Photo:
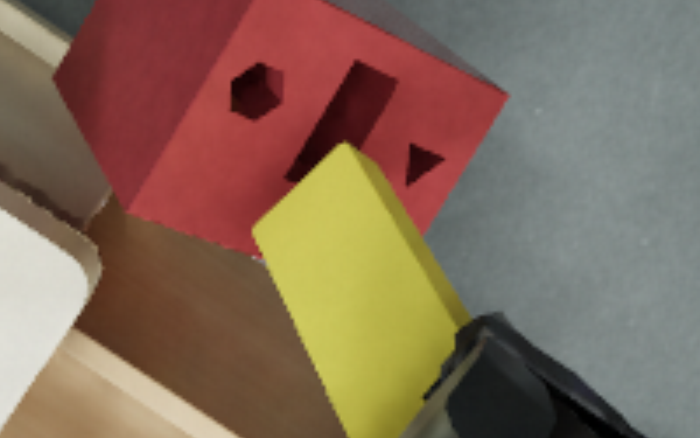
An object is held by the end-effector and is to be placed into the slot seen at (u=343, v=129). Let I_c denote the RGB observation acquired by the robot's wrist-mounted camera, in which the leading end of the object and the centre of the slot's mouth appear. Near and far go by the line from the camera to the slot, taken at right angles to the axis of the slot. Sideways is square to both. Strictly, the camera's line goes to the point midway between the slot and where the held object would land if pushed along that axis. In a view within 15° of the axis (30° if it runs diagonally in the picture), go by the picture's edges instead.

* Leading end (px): (312, 192)
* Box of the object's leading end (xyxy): [249, 138, 374, 244]
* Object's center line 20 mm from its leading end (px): (354, 270)
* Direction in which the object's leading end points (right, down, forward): [-0.38, -0.53, 0.76]
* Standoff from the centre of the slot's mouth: 9 mm
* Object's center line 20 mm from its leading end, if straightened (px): (360, 250)
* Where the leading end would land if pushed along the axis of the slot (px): (292, 169)
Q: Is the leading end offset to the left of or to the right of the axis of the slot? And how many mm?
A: 13 mm left
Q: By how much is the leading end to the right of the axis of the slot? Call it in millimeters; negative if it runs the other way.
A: -13
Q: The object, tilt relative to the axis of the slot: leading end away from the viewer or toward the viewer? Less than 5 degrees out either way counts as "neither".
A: Toward
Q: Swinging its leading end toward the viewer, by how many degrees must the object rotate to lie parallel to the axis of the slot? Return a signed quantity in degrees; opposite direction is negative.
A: -9.3
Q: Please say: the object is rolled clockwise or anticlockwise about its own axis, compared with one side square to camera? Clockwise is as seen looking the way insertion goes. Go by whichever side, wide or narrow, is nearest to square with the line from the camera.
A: Anticlockwise
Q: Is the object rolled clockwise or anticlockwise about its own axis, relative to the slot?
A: Clockwise
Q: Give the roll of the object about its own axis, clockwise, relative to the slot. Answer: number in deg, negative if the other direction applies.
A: 10.3
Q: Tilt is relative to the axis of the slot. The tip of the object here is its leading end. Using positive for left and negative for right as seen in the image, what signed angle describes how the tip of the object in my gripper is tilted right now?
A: -9.3°
